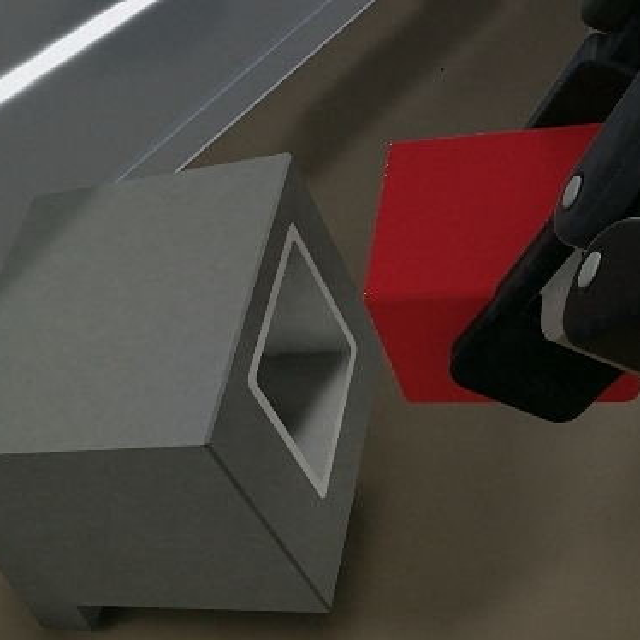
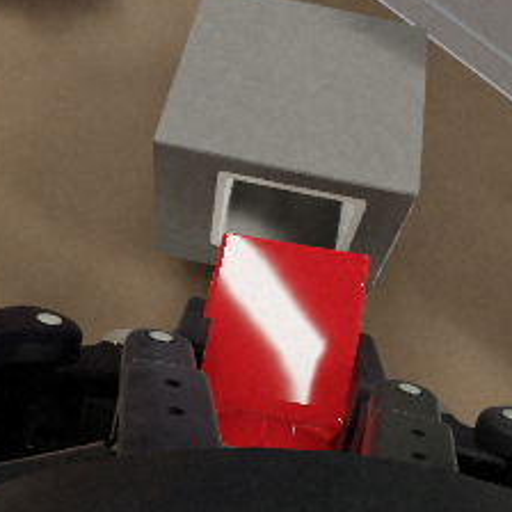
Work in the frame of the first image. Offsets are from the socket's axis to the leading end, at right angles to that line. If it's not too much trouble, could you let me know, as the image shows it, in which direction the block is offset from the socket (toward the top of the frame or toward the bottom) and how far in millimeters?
Toward the top of the frame, 13.6 mm

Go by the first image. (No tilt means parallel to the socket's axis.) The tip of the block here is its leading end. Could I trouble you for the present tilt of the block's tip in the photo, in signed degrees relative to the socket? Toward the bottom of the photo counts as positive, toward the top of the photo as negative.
-4°

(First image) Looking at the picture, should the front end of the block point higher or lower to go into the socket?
lower

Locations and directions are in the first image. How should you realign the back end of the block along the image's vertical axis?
Tilt it up

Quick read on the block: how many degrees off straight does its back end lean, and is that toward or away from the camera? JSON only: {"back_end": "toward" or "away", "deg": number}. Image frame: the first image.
{"back_end": "away", "deg": 4}

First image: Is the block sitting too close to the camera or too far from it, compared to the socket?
Too close

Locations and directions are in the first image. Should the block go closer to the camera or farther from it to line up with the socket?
Farther

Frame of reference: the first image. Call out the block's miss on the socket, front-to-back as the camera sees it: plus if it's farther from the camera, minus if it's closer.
-9.5 mm
